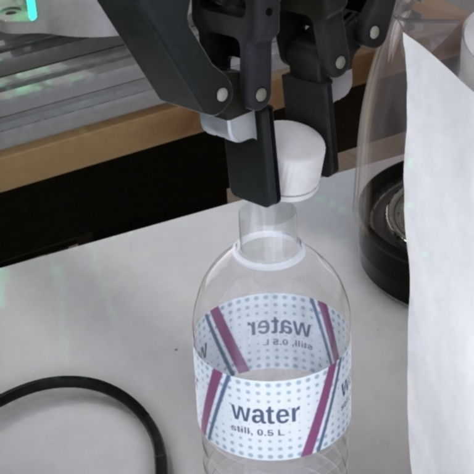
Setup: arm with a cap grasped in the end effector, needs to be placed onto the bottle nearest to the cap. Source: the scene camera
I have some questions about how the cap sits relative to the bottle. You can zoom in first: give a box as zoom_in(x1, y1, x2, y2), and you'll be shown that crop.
zoom_in(200, 110, 350, 260)
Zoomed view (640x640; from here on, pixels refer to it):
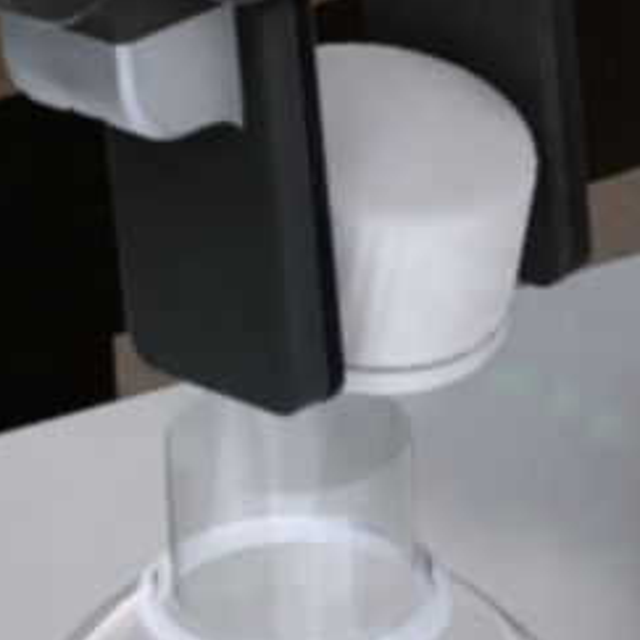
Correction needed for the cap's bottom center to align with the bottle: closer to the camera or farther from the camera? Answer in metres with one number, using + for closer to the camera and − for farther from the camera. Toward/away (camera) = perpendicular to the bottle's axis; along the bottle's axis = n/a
-0.0029
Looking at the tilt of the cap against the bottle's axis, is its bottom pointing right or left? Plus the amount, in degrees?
Left, 10 degrees
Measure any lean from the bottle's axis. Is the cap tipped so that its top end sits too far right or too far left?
right
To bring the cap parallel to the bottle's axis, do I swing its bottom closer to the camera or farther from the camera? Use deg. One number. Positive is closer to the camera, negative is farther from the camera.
10
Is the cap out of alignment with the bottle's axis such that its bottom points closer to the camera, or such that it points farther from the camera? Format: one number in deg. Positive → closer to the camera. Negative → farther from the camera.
-10
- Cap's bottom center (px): (352, 296)
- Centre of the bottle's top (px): (287, 432)
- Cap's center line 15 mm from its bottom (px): (378, 158)
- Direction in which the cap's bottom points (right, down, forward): [-0.13, 0.76, 0.63]
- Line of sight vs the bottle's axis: 61 degrees
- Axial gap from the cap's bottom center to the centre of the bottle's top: 0.0151 m
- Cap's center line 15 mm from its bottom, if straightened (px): (348, 142)
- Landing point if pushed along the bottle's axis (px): (355, 446)
